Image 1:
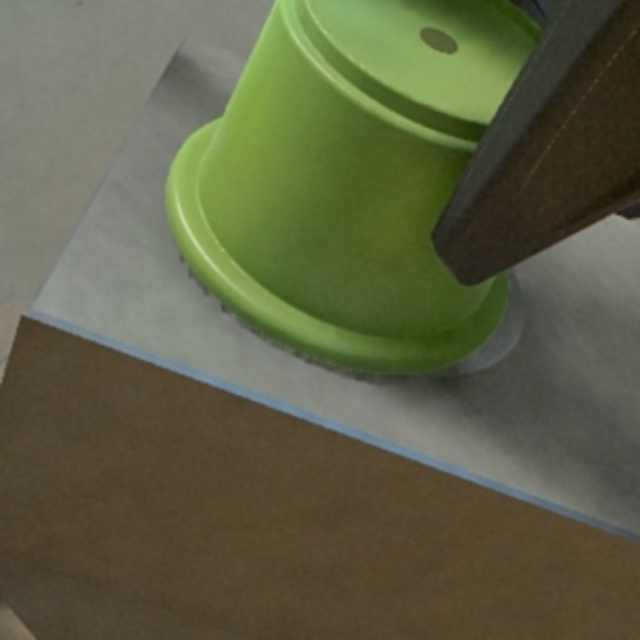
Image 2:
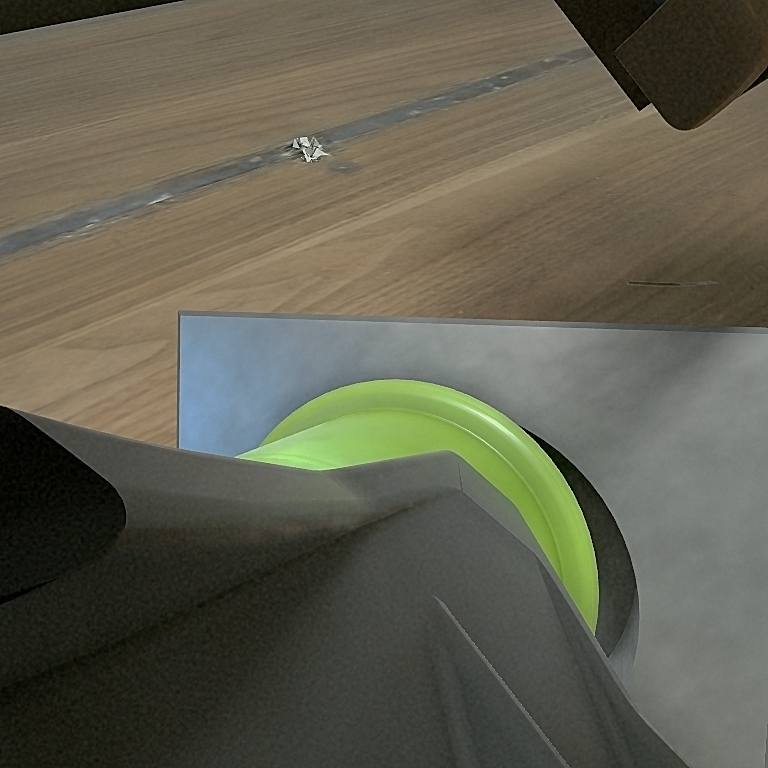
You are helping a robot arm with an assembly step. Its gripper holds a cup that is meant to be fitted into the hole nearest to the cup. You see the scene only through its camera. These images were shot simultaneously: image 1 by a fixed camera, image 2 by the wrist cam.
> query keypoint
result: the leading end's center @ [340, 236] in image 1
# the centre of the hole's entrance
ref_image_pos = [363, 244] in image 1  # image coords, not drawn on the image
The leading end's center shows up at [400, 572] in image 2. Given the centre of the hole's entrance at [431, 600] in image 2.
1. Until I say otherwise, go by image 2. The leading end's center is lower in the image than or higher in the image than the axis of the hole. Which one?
higher
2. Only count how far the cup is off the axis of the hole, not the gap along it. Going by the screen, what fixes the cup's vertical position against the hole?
Bring it lower
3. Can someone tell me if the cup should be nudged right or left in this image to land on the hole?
It should be nudged right.
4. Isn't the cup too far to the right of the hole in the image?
No
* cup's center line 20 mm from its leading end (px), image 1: [395, 127]
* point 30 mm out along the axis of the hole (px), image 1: [450, 72]
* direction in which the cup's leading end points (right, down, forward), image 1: [-0.37, 0.70, 0.61]
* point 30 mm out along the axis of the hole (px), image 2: [361, 700]
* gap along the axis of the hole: 2.3 mm
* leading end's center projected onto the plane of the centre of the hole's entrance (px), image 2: [405, 567]
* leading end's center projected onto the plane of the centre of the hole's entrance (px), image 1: [334, 248]
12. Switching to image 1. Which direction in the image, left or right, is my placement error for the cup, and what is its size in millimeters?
Left, 3.4 mm
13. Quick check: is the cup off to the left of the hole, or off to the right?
It's off to the left.
